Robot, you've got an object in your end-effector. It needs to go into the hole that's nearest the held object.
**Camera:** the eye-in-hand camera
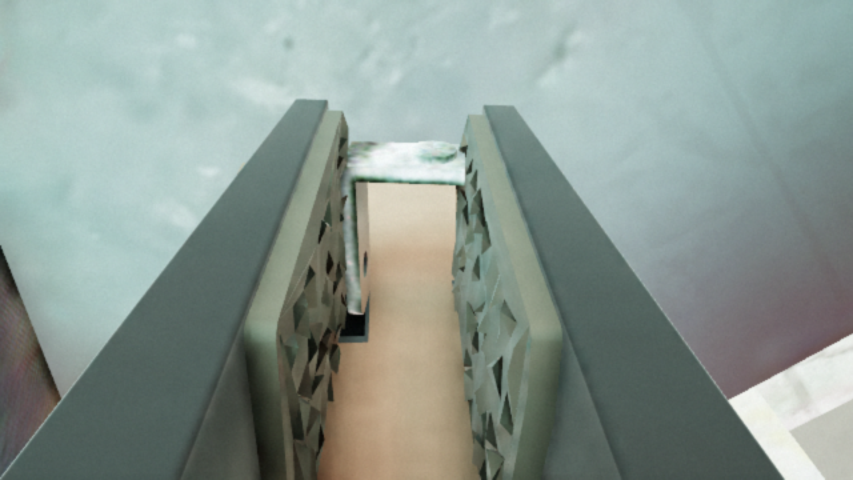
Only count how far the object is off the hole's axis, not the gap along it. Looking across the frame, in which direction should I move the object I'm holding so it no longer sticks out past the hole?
To the left.
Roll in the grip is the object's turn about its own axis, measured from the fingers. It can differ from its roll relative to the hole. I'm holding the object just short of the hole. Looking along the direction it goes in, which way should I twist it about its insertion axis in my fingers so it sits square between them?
Counterclockwise
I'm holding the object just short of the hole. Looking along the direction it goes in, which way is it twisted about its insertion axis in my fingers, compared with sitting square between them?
Clockwise
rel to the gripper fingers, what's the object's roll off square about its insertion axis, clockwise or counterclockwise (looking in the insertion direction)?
clockwise
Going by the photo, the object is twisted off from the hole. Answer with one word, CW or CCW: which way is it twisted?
CW
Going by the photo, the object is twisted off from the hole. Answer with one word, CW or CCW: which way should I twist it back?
CCW
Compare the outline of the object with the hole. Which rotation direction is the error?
Clockwise
